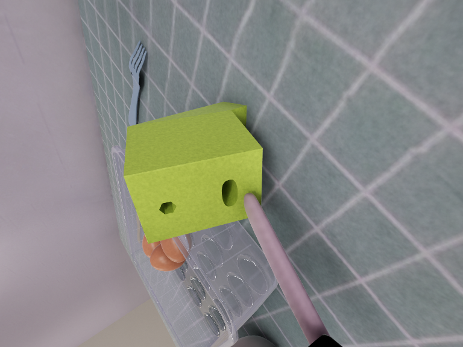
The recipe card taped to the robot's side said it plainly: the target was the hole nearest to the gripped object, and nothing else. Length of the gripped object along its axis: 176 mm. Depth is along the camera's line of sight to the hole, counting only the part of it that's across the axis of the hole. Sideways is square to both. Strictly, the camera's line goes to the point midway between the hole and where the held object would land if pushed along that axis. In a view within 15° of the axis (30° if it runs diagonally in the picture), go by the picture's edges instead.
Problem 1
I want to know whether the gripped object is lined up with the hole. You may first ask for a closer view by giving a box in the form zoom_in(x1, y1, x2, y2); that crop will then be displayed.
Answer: zoom_in(190, 160, 320, 290)
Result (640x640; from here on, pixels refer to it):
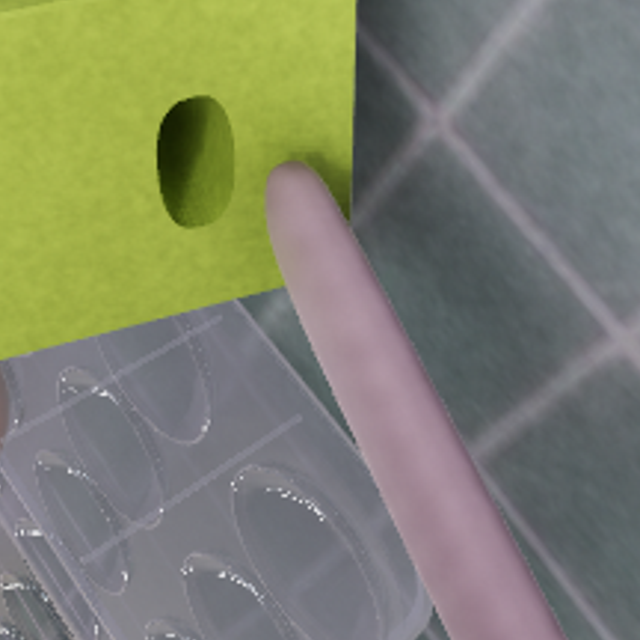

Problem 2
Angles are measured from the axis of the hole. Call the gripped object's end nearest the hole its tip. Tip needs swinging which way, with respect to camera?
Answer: Away from the camera.

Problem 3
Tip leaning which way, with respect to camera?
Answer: Toward the camera.

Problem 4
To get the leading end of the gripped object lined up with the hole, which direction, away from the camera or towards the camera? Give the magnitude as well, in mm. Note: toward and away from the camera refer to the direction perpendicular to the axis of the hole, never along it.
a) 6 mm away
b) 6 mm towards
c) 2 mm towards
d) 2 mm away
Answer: b

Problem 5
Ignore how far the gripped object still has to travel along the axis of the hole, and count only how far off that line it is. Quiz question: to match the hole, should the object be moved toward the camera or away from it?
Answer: Toward it
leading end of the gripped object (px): (280, 181)
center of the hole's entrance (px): (196, 164)
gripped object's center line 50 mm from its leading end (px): (486, 589)
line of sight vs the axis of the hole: 42 deg
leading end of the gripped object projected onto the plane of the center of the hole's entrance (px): (274, 170)
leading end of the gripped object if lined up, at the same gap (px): (201, 175)
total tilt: 4 deg
